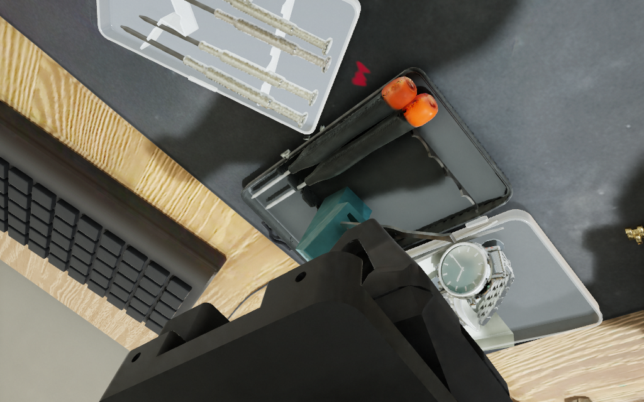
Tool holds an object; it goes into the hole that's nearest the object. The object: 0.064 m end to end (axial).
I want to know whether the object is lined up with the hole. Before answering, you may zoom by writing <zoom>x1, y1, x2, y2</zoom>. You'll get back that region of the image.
<zoom>310, 170, 410, 270</zoom>
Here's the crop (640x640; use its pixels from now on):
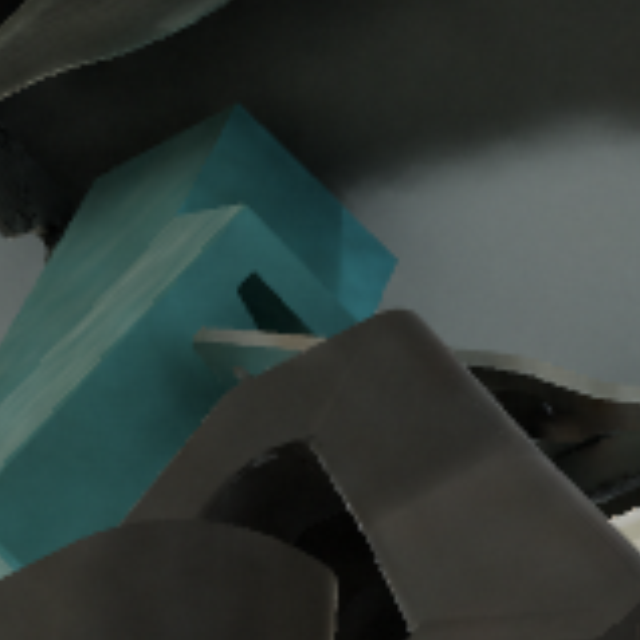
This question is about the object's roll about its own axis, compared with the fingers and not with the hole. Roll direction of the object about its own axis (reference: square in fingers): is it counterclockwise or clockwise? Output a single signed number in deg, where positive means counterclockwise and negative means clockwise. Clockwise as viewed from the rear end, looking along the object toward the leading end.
0
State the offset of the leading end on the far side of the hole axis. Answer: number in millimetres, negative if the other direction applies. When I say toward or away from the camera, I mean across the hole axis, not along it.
-5
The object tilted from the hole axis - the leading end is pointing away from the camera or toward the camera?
toward
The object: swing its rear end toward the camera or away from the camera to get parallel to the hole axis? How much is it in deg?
toward, 14°
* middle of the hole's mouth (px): (279, 325)
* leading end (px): (216, 367)
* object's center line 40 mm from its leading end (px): (602, 405)
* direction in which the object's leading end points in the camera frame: [-0.52, -0.01, 0.85]
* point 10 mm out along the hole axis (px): (333, 321)
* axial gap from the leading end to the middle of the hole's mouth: 1 mm
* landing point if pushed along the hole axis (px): (209, 368)
